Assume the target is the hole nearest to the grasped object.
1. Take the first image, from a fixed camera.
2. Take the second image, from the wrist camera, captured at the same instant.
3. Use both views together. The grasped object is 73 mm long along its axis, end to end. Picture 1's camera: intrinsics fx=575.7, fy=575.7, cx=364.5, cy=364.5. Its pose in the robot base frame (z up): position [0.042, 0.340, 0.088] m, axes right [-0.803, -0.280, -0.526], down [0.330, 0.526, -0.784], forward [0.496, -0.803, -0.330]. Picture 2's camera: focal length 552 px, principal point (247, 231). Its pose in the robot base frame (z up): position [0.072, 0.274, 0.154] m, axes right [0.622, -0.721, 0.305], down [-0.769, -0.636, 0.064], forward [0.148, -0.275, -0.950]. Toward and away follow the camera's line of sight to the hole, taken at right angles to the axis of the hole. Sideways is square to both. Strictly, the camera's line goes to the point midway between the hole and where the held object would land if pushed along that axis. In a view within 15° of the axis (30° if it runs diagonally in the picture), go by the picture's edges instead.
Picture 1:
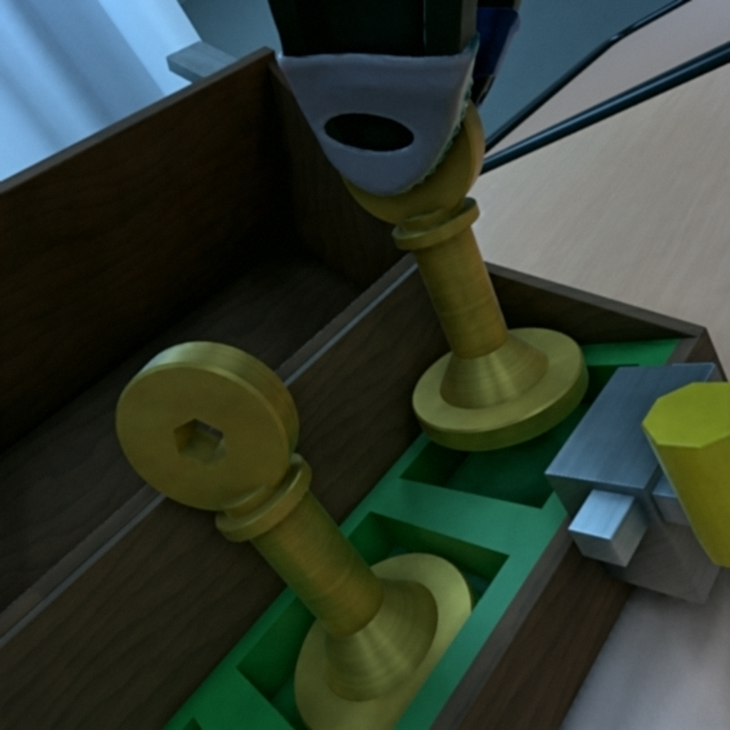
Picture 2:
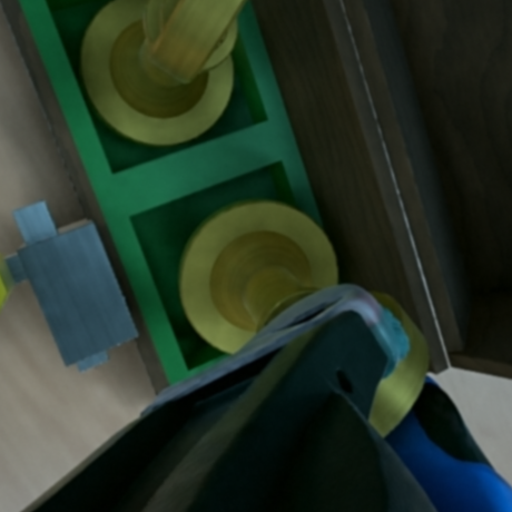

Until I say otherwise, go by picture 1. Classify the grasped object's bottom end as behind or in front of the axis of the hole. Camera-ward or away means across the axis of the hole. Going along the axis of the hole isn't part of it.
Behind
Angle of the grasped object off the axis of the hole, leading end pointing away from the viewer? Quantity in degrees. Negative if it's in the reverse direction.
5
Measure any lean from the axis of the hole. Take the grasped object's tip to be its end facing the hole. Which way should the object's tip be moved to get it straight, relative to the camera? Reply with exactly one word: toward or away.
toward
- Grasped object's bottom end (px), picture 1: (500, 394)
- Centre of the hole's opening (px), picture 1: (511, 424)
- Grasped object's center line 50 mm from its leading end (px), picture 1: (424, 195)
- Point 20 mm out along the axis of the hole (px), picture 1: (471, 356)
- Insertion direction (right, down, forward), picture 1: [0.53, 0.78, 0.33]
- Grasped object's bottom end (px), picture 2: (256, 276)
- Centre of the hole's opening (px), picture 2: (235, 264)
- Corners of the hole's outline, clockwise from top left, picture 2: (127, 216), (282, 158), (330, 306), (187, 372)
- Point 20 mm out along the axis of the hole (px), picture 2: (260, 274)
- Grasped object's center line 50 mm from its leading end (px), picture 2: (316, 349)
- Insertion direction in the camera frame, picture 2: [-0.31, -0.06, 0.95]
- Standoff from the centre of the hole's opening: 5.8 mm
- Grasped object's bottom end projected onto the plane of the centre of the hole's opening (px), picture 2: (249, 272)
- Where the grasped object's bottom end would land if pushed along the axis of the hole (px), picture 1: (510, 413)
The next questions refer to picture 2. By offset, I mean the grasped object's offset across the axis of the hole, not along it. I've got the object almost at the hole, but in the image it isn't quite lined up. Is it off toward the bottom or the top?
bottom
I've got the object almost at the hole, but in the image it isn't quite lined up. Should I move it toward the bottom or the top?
top
